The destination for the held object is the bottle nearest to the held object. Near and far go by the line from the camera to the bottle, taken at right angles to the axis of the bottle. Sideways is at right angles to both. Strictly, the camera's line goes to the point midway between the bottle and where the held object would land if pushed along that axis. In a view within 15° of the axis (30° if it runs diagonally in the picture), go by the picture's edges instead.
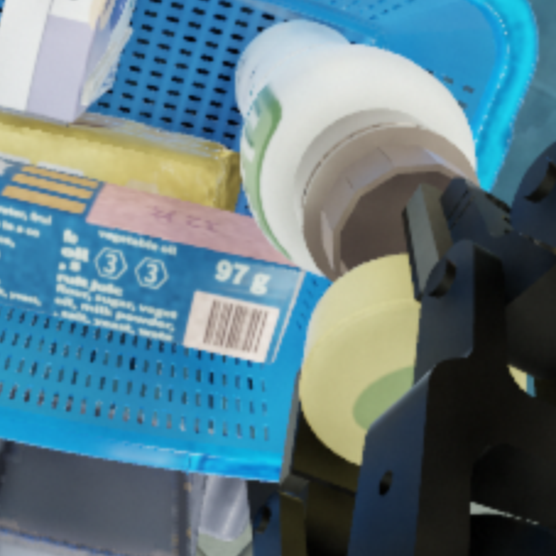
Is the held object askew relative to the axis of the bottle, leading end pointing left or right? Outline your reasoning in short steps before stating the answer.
Leading end at (409, 341)
10 mm back along its center line: (412, 372)
If it were straight, that would be at (424, 370)
The difference has a component of 11.5 px left
At about 5.42 px/mm, that's 11.5 / 5.42 = 2.1 mm
Its back end leans asin(2.1 / 10) = 12° that way, so its leading end points right
Answer: right
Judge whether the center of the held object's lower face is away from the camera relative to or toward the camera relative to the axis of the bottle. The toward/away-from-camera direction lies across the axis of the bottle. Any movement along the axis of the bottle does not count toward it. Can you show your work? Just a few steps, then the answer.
Leading end at (409, 341), bottle at (414, 245)
Gap along the axis ≈ 10.7 mm
Pushed straight on, it lands at (394, 313)
Its miss has a component of 48.5 px away from the camera
Scale that way ≈ 4.07 px/mm
Offset = 48.5 / 4.07 = 11.9 mm
Answer: away
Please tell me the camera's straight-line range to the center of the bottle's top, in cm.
11.9 cm
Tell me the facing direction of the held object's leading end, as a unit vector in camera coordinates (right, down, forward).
[-0.06, -0.50, 0.86]
